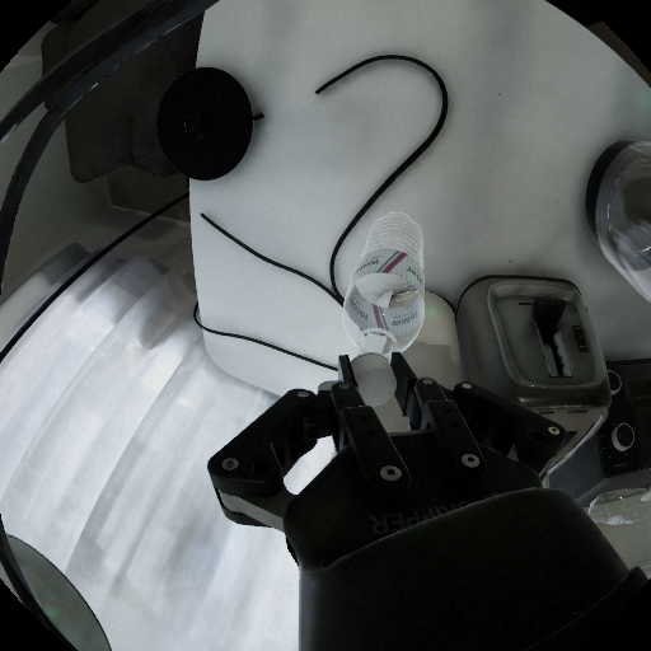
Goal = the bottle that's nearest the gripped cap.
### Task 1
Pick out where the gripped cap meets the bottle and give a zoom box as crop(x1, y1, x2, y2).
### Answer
crop(320, 290, 450, 420)
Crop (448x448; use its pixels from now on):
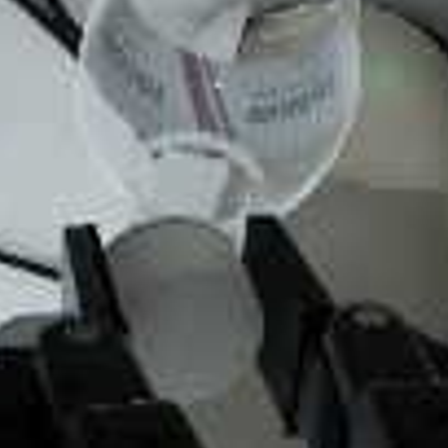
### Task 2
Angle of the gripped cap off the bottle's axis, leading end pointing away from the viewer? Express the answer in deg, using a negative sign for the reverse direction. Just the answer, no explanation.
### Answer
22
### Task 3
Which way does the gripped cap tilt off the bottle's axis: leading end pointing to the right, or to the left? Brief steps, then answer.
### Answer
Leading end at (166, 282)
10 mm back along its center line: (176, 314)
If it were straight, that would be at (156, 327)
The difference has a component of 17.1 px to the right
At about 5.87 px/mm, that's 17.1 / 5.87 = 2.9 mm
Its tail end leans asin(2.9 / 10) = 17° that way, so its leading end points to the left
Final answer: Left
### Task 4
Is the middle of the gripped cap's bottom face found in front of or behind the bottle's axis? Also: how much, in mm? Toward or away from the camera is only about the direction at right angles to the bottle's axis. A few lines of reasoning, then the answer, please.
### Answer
Leading end at (166, 282), bottle at (179, 252)
Gap along the axis ≈ 9.5 mm
Pushed straight on, it lands at (175, 242)
Its miss has a component of 9.5 px toward the viewer
Scale that way ≈ 3.44 px/mm
Offset = 9.5 / 3.44 = 2.8 mm
Final answer: In front, 2.8 mm
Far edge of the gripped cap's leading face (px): (161, 344)
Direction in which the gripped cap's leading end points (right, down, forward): [-0.04, -0.40, 0.91]
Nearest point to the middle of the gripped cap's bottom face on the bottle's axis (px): (171, 292)
